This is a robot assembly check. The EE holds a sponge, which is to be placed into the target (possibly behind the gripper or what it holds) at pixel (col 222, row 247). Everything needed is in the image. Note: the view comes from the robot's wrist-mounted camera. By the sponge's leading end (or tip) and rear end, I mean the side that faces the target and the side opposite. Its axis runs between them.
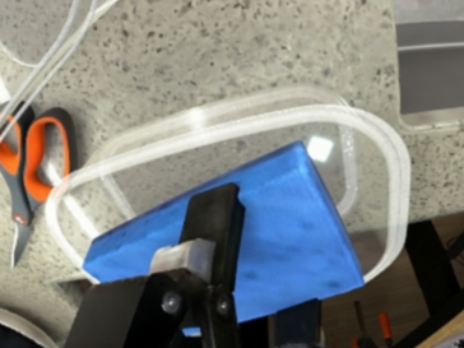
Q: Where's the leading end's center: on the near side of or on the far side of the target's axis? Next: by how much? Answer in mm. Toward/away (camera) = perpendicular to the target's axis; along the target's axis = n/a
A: near side, 13.6 mm
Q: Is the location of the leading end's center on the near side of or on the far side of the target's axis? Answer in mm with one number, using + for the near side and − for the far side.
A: 13.6
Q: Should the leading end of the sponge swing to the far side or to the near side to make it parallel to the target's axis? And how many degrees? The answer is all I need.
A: far side, 0.5°
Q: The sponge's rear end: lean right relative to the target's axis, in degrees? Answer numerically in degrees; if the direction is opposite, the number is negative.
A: -0.5
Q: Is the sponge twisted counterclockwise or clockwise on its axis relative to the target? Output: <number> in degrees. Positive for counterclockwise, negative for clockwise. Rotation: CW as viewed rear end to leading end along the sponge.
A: 13.6
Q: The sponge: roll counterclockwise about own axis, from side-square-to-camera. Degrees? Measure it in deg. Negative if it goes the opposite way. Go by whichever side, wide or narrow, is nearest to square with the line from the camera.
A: 35.4
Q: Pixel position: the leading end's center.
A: (223, 246)
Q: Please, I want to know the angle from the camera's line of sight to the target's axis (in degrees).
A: 48.0°
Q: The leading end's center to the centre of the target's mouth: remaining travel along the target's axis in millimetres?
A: 11.7 mm
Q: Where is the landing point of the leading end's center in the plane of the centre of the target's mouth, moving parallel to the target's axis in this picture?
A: (224, 228)
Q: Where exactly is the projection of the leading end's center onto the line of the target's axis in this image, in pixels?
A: (221, 264)
